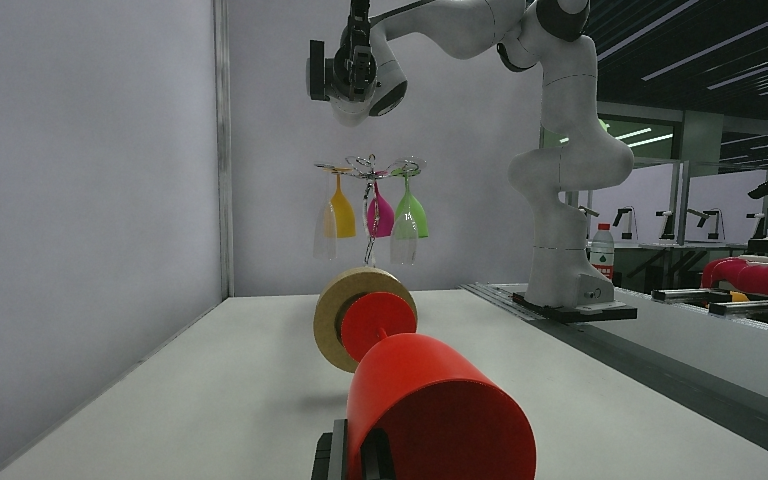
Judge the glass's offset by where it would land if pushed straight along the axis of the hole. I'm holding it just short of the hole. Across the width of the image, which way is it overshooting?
To the right.
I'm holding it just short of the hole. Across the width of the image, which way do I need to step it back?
To the left.
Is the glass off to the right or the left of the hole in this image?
The right
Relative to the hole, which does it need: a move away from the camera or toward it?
away
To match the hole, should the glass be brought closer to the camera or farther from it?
Farther
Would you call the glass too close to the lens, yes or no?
Yes
